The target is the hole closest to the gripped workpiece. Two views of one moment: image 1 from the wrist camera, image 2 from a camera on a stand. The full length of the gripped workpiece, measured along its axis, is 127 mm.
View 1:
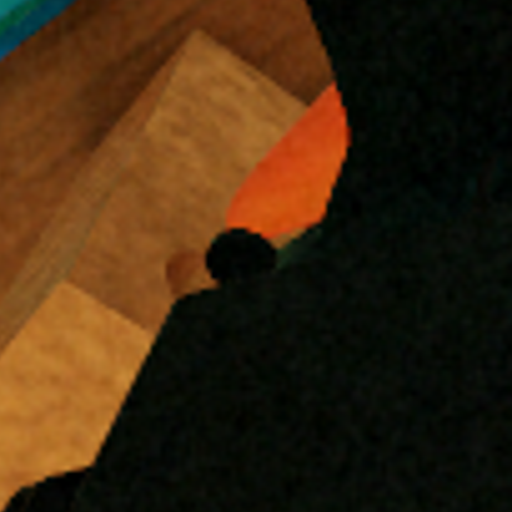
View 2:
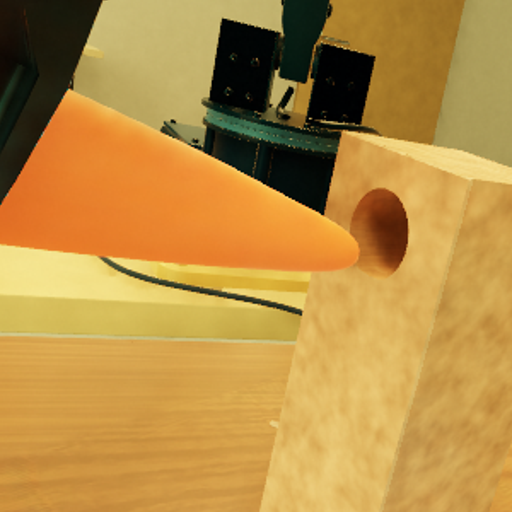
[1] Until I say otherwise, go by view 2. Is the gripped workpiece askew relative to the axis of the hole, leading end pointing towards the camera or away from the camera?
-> towards
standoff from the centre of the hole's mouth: 8.0 mm
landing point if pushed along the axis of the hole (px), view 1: (199, 270)
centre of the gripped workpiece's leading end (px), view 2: (356, 255)

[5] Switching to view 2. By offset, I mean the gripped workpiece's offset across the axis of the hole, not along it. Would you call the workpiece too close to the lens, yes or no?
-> Yes

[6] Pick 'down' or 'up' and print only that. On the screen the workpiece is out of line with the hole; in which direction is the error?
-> down

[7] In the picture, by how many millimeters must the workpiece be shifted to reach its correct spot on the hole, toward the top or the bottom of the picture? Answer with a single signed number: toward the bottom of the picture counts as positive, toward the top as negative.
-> -4.4 mm
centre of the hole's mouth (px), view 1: (222, 298)
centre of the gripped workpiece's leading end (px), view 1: (233, 229)
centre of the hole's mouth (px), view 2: (377, 234)
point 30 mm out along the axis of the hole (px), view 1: (352, 143)

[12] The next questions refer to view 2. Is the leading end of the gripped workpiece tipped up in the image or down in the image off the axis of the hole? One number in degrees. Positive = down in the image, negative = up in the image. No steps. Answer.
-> 12

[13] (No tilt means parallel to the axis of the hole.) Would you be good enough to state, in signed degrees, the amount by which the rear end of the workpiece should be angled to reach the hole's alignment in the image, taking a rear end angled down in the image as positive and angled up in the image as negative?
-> +12°
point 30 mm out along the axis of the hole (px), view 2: (249, 227)
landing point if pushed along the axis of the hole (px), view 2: (387, 256)
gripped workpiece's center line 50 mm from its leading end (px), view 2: (88, 184)
